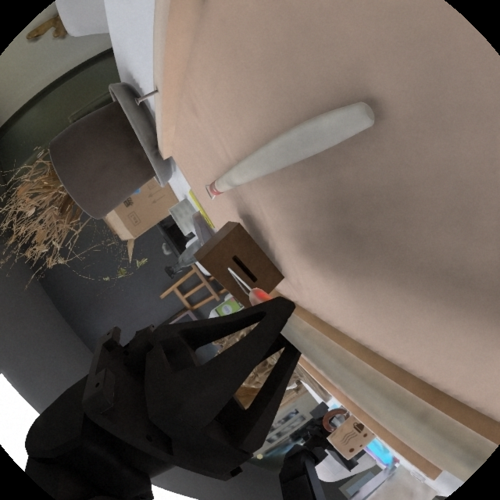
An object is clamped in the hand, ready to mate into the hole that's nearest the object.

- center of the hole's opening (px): (245, 269)
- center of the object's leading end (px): (236, 279)
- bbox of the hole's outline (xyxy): [231, 254, 258, 283]
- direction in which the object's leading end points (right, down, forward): [-0.37, -0.16, 0.91]
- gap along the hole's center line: 0.8 mm
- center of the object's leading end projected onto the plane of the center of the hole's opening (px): (236, 279)
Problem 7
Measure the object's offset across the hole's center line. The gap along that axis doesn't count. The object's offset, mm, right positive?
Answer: -9.3 mm
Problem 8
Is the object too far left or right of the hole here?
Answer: left
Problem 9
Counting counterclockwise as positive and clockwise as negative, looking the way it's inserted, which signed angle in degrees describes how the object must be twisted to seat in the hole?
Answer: 8°
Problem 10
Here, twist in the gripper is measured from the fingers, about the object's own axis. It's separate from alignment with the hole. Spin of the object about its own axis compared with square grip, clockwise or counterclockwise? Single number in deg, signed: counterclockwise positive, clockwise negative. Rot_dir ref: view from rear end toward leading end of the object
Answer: 3
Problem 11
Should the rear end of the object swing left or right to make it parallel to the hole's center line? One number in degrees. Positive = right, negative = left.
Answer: 0
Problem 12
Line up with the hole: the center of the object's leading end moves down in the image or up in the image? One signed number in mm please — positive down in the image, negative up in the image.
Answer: -9.0
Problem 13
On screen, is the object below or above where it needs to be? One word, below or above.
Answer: below
